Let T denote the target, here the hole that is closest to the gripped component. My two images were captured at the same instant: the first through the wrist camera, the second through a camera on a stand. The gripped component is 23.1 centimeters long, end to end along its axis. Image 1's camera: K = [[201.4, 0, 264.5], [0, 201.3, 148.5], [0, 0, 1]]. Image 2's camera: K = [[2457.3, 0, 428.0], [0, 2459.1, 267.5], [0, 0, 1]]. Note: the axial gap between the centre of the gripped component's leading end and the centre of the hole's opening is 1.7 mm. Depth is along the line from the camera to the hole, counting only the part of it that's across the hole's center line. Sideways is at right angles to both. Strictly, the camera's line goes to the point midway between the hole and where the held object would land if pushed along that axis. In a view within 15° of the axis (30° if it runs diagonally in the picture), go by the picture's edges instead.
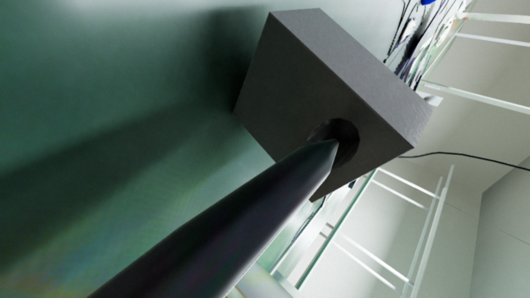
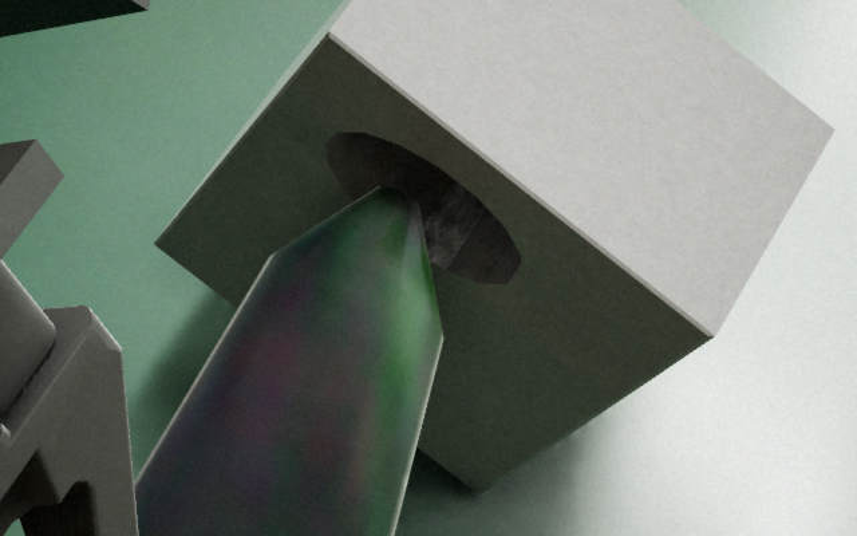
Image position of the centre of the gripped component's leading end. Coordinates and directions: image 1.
(333, 143)

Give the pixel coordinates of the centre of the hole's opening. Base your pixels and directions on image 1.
(329, 146)

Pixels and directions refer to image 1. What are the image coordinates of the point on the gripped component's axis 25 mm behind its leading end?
(303, 171)

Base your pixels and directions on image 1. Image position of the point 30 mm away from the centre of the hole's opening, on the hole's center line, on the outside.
(298, 175)

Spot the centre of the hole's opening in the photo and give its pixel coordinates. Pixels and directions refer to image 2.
(423, 209)

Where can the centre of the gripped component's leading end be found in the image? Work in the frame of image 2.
(398, 198)

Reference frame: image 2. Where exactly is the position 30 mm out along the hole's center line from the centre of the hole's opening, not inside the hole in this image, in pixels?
(333, 340)

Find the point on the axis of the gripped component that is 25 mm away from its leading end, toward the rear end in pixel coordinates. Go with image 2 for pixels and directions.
(346, 323)

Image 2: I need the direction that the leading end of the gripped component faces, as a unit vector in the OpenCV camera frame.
[0.33, -0.81, 0.48]

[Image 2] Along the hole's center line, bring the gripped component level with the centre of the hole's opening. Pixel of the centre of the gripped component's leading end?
(403, 191)

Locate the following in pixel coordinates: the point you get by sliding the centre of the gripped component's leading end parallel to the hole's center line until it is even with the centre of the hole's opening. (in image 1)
(335, 142)

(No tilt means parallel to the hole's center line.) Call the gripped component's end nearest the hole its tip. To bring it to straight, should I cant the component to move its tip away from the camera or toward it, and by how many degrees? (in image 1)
Tip away from the camera, 11°

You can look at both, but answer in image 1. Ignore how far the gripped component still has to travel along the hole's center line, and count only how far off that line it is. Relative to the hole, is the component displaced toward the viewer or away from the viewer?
Toward the viewer

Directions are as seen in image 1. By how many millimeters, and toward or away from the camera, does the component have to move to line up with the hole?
4.5 mm away from the camera.
